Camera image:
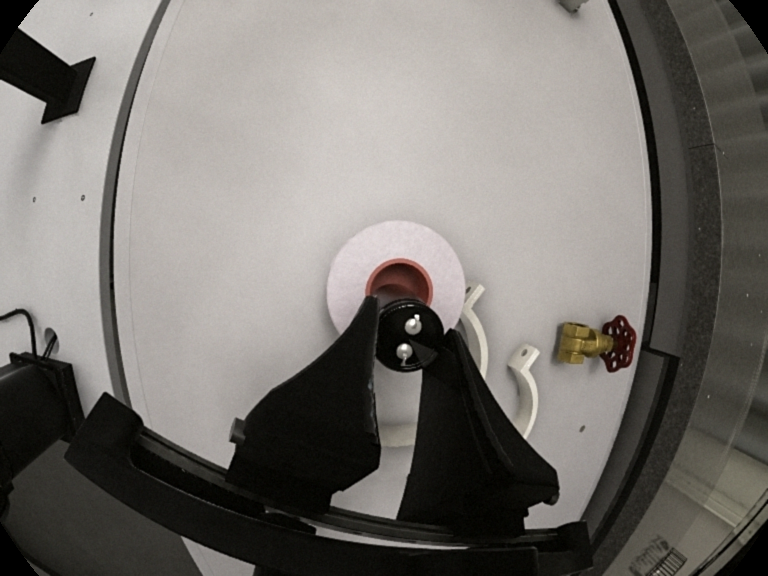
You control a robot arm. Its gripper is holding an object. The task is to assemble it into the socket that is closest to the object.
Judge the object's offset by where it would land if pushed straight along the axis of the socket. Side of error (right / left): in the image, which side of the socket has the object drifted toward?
Left
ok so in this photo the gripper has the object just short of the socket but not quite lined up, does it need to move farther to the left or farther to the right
farther to the right
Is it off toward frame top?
No
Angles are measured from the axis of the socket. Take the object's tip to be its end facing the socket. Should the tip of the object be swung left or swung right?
It should be swung left.
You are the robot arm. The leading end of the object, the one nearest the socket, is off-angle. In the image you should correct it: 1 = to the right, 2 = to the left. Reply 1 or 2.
2
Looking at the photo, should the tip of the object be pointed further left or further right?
It should be pointed further left.
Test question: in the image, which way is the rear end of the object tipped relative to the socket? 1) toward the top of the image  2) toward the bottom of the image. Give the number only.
2
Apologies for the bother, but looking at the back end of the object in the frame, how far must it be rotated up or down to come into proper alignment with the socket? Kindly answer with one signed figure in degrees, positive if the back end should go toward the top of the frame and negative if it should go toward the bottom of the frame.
+3°
